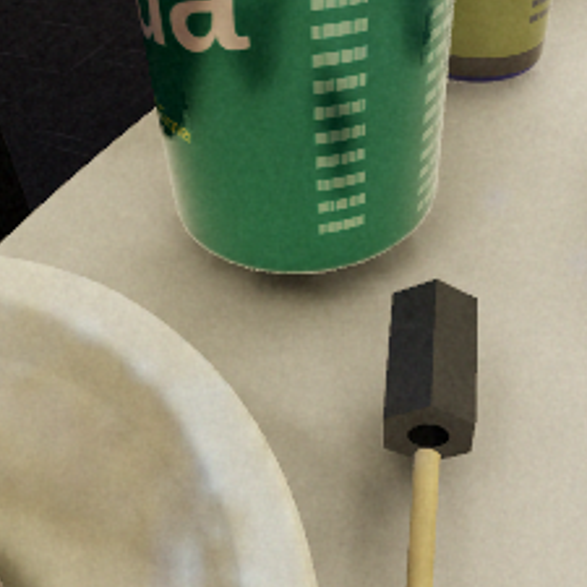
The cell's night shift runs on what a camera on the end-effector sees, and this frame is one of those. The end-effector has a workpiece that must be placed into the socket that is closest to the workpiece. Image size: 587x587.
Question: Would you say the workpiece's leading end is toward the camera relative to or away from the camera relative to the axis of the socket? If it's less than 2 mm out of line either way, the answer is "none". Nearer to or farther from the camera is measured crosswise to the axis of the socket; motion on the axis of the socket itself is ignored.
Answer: toward
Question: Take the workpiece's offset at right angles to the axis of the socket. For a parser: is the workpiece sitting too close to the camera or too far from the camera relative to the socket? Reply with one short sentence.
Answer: It is too close to the camera.
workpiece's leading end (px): [427, 454]
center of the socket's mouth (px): [428, 435]
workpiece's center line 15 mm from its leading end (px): [422, 528]
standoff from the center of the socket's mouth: 6.2 mm
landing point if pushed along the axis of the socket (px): [428, 425]
